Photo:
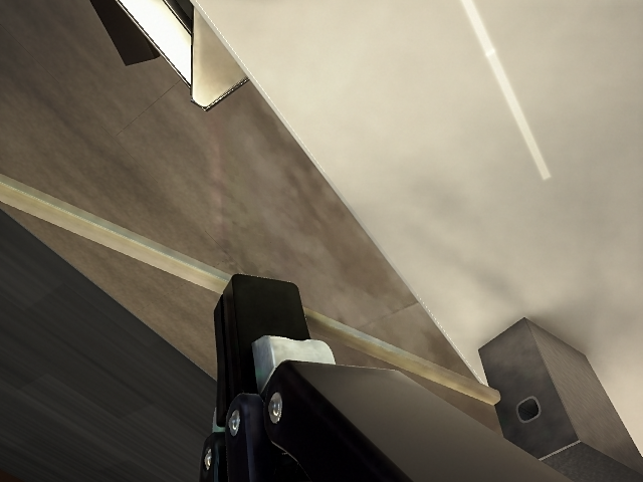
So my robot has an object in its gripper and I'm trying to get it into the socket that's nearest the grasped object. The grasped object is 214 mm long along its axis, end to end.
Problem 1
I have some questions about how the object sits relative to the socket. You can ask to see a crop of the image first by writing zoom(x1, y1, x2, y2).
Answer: zoom(440, 340, 580, 480)
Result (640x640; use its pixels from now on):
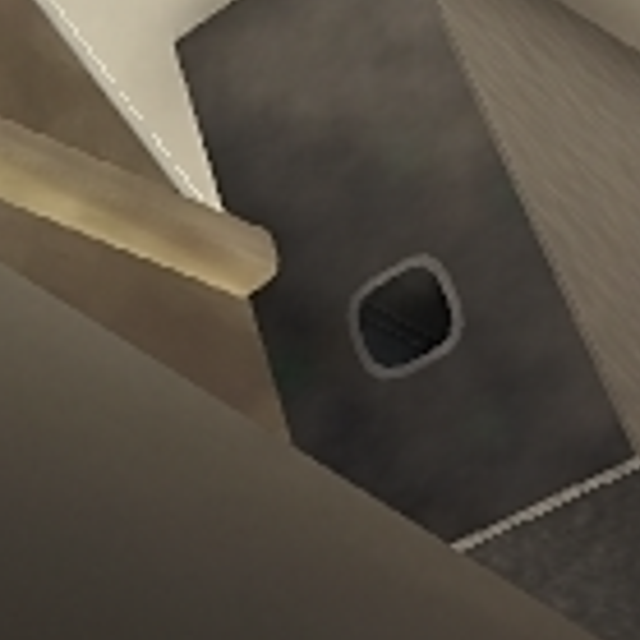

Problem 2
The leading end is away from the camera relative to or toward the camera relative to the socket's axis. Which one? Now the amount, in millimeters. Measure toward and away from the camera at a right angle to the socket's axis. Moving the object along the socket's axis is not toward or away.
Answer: 0.3 mm toward

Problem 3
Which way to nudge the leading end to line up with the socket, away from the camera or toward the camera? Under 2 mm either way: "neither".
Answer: neither

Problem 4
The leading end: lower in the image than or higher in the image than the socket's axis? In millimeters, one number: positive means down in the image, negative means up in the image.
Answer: +1.9

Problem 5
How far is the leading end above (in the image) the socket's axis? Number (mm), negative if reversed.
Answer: -1.9

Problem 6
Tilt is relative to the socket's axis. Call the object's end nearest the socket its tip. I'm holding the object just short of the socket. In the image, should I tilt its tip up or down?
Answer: Down

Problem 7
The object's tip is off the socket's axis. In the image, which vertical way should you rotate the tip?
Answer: Down

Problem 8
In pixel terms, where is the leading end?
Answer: (251, 262)

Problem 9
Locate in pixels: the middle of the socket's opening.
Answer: (403, 317)

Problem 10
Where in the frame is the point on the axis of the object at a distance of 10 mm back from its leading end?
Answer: (150, 219)

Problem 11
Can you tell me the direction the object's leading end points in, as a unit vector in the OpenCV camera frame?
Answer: [0.88, 0.42, 0.23]

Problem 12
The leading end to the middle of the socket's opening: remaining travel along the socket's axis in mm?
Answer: 16.5 mm

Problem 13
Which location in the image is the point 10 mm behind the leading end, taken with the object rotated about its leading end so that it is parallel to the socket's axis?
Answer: (158, 212)

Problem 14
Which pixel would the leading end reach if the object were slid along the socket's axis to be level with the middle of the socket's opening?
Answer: (397, 341)
